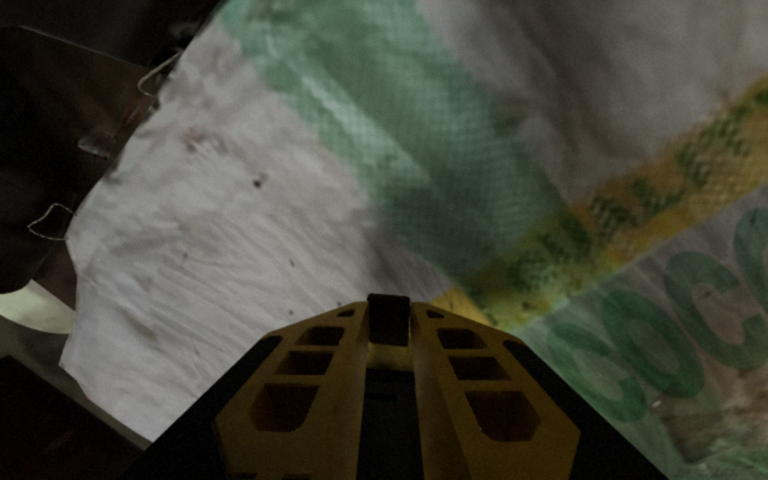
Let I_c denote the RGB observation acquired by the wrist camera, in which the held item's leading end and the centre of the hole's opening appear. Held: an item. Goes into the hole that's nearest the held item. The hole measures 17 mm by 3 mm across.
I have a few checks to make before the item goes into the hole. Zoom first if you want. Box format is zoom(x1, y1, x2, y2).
zoom(310, 290, 500, 480)
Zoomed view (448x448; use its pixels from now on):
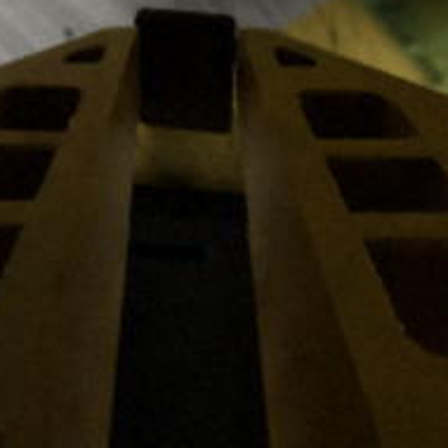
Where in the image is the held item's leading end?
(185, 126)
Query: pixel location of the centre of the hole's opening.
(162, 251)
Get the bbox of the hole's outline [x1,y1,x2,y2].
[118, 240, 206, 263]
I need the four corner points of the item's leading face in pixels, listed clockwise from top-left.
(141, 116), (232, 126), (231, 136), (139, 125)
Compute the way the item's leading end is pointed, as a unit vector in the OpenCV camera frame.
[0.01, 0.91, 0.42]
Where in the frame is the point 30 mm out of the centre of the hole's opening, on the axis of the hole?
(159, 155)
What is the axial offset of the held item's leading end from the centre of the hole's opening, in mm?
31.6 mm
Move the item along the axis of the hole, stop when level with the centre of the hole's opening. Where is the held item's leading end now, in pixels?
(184, 227)
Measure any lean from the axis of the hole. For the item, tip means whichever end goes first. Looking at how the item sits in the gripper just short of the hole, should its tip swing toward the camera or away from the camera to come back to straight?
Its tip should swing 5.3° away from the camera.
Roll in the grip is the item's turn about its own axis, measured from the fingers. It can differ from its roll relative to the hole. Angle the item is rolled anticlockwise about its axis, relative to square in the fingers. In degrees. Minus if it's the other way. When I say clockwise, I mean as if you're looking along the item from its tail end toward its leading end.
-7.3
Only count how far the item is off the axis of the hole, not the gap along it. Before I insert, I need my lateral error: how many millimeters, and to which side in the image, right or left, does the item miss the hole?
4.5 mm, right
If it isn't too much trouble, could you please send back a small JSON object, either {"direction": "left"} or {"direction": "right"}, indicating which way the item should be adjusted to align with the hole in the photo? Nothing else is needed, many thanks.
{"direction": "left"}
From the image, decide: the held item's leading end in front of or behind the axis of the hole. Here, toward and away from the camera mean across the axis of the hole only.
behind
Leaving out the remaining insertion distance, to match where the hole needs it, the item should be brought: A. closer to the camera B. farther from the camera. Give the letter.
A
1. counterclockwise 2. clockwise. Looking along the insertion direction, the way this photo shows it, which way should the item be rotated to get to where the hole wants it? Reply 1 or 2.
1
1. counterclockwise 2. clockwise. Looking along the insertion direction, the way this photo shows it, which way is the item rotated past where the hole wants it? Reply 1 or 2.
2
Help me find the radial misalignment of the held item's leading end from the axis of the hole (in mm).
6.3 mm
